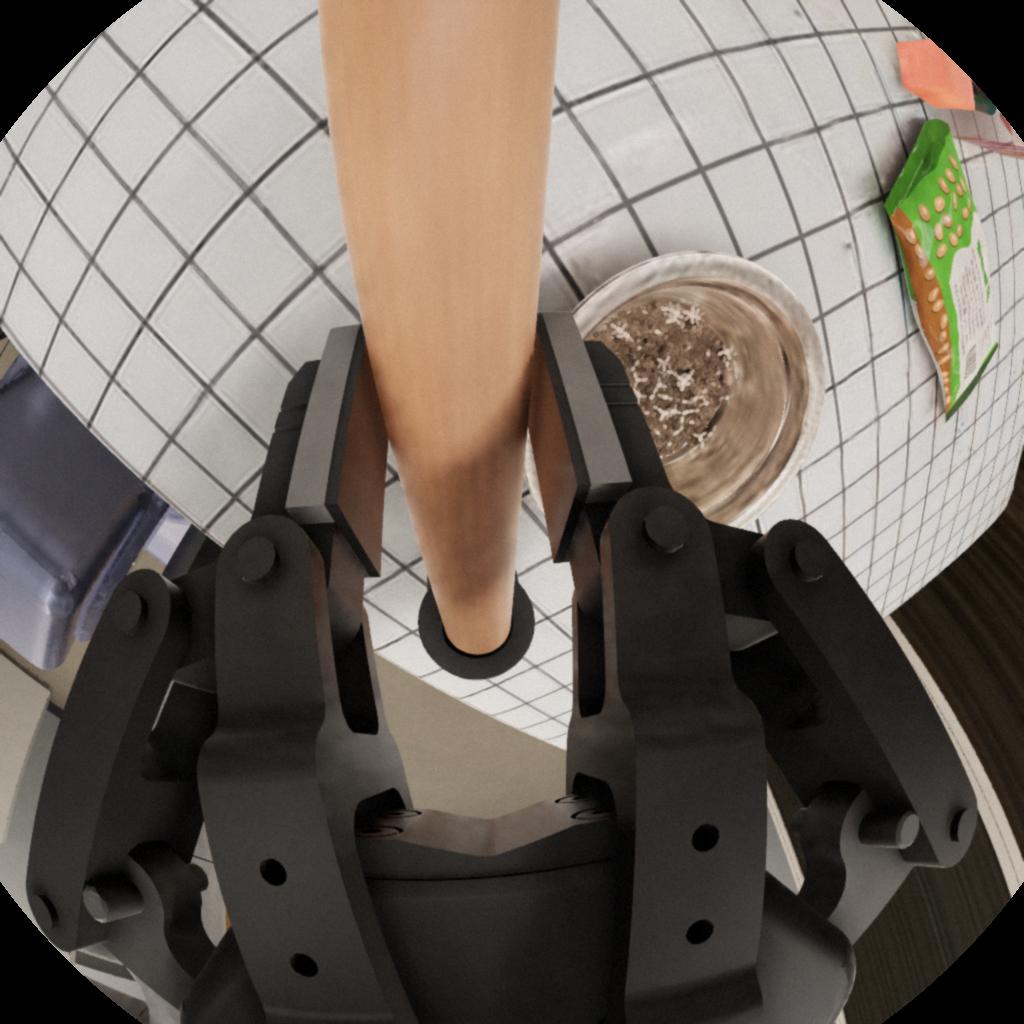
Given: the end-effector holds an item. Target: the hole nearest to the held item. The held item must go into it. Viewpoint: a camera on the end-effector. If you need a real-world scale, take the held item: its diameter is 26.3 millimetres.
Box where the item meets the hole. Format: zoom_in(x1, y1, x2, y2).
zoom_in(400, 500, 640, 740)
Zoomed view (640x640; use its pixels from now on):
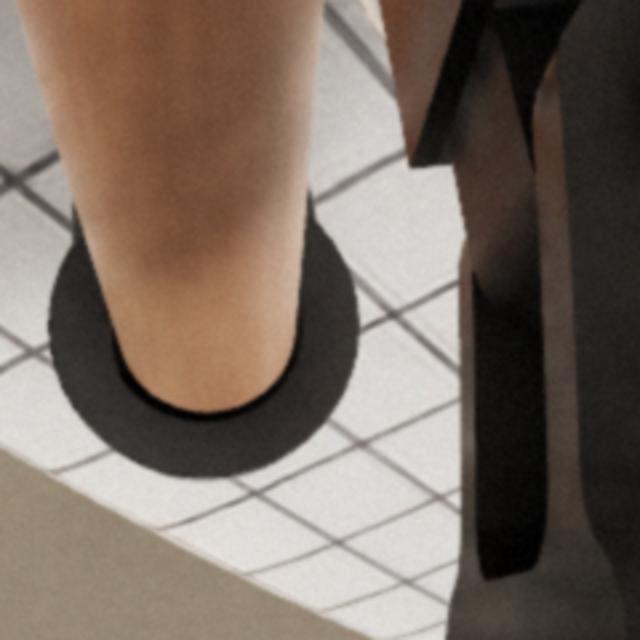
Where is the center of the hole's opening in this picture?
(203, 322)
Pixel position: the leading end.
(207, 332)
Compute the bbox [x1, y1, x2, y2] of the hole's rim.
[104, 226, 303, 421]
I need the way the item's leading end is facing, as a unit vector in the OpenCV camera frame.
[-0.03, 0.56, 0.83]
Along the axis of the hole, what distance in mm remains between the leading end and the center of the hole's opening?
Can't tell exactly when looking along the axis: roughly 0 to 12 mm. A side view would help.
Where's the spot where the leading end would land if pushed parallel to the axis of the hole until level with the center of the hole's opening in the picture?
(207, 336)
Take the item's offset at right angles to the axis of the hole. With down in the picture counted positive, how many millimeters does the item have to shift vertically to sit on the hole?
-2.1 mm
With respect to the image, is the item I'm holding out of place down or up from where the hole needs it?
down
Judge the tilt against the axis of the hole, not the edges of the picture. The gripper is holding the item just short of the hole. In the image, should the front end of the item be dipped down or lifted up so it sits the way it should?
up
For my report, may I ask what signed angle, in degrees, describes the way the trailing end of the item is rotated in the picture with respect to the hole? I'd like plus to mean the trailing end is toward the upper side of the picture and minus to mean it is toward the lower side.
+11°
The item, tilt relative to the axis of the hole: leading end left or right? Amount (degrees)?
2° right
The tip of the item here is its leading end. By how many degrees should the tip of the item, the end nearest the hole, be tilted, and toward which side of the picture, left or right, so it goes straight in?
2° to the left
